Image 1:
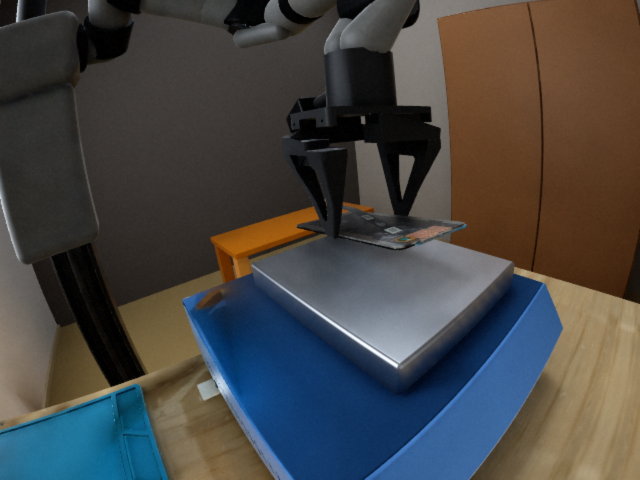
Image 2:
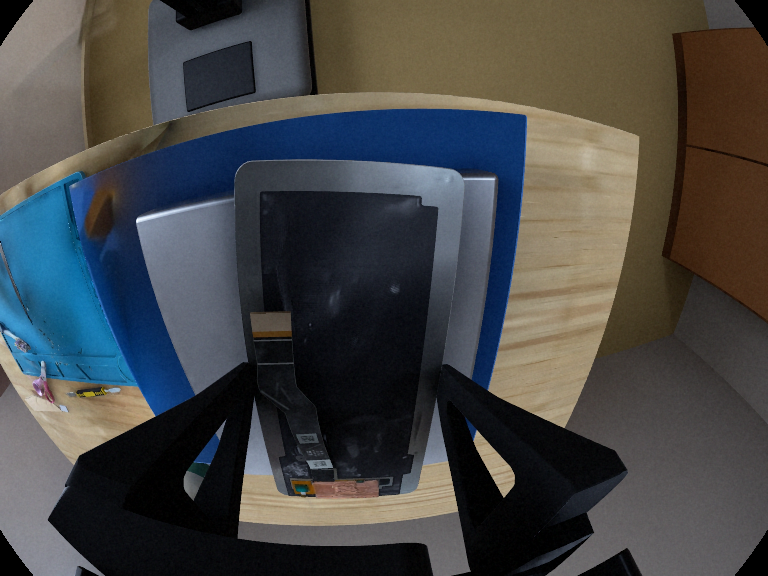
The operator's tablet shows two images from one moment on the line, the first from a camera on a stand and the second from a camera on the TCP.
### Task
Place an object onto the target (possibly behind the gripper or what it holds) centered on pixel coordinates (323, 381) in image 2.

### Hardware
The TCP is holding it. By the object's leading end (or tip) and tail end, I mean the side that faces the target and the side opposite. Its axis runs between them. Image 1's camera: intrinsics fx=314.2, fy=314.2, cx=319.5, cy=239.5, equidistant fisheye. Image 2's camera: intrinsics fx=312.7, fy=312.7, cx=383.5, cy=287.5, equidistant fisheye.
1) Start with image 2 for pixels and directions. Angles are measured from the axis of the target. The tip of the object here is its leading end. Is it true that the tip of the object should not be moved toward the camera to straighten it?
No

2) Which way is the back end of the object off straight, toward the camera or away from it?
Toward the camera, by 7°.

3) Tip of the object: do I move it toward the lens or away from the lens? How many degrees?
Toward the lens, 7°

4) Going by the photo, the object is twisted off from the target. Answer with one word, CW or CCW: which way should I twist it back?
CCW

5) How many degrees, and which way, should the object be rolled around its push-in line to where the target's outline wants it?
5° counterclockwise.

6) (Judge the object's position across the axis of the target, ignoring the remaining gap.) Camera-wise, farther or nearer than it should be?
Nearer

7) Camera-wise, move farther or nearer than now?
Farther

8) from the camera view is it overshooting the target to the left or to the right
to the right

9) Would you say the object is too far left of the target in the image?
No

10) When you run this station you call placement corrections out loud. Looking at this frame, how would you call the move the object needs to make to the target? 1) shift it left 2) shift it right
1
